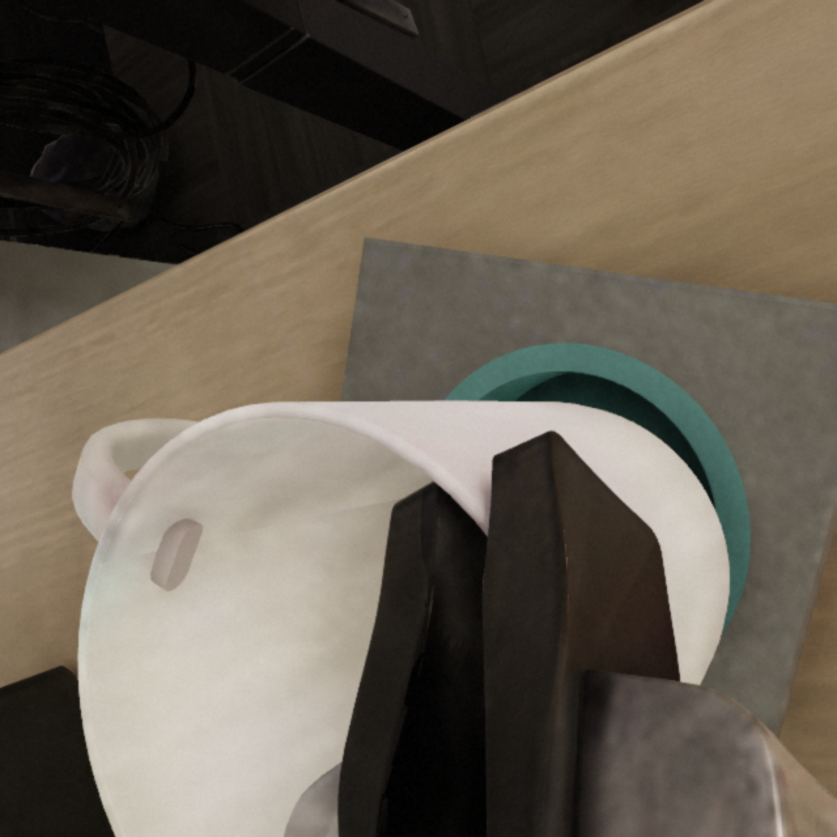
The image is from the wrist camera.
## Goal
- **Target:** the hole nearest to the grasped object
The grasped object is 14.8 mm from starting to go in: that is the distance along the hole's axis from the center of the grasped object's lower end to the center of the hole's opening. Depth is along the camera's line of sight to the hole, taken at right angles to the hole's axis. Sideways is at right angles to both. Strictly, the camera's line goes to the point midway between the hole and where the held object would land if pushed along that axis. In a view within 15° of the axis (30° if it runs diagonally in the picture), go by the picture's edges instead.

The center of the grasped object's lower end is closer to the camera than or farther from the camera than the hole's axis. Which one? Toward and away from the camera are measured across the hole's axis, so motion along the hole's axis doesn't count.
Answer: Closer
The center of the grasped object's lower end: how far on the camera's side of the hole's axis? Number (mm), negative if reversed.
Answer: 4
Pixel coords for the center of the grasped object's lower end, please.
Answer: [563, 563]
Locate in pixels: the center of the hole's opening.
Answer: [557, 526]
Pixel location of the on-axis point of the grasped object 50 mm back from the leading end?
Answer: [439, 640]
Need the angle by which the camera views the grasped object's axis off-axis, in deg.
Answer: 26 degrees
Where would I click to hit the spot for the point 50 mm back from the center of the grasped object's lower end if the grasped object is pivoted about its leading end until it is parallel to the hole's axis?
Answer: [438, 639]
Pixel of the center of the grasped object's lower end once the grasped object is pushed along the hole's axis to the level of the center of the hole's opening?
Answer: [588, 547]
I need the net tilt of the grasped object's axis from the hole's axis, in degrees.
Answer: 0 degrees
